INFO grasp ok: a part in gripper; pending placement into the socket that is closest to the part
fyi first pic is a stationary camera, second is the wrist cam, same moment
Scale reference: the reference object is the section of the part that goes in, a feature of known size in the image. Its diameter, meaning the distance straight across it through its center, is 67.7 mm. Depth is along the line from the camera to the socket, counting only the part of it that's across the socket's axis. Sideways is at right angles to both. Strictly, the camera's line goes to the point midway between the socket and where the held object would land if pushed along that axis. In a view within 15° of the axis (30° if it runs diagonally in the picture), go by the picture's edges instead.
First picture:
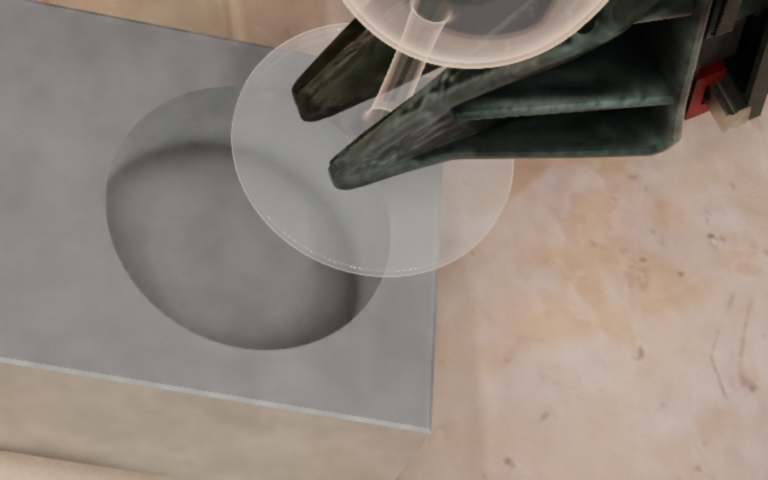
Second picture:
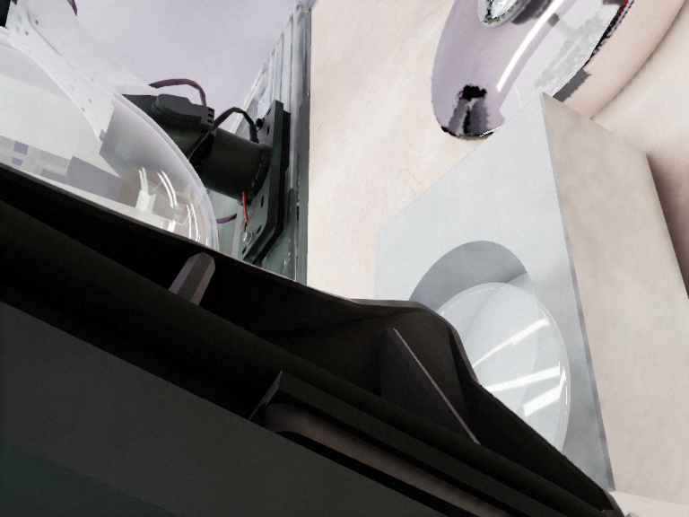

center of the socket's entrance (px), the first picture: (249, 215)
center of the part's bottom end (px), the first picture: (372, 150)
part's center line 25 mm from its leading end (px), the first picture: (394, 97)
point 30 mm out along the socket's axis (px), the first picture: (282, 157)
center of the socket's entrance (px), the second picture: (452, 346)
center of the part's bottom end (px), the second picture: (464, 409)
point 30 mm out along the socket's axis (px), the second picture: (370, 321)
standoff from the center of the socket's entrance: 11.6 mm
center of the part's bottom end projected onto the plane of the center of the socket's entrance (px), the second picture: (498, 418)
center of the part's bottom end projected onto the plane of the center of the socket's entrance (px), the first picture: (358, 172)
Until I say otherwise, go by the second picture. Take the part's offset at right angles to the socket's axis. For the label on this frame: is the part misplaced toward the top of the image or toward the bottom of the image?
Bottom
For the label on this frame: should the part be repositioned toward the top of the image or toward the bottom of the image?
Top
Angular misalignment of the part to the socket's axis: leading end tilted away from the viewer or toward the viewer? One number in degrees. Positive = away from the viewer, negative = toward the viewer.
-2
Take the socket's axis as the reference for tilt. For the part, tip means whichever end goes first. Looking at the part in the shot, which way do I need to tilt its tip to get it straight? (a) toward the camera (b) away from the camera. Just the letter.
b
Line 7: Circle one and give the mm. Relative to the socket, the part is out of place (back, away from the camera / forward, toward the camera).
Forward, toward the camera, 26.5 mm
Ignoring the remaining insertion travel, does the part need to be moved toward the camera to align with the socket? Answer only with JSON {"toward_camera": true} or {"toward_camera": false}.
{"toward_camera": false}
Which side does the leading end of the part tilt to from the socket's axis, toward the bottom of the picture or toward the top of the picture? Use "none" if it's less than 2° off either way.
down
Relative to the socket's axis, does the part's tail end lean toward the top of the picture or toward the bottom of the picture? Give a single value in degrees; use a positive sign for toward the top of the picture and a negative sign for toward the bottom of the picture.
+4
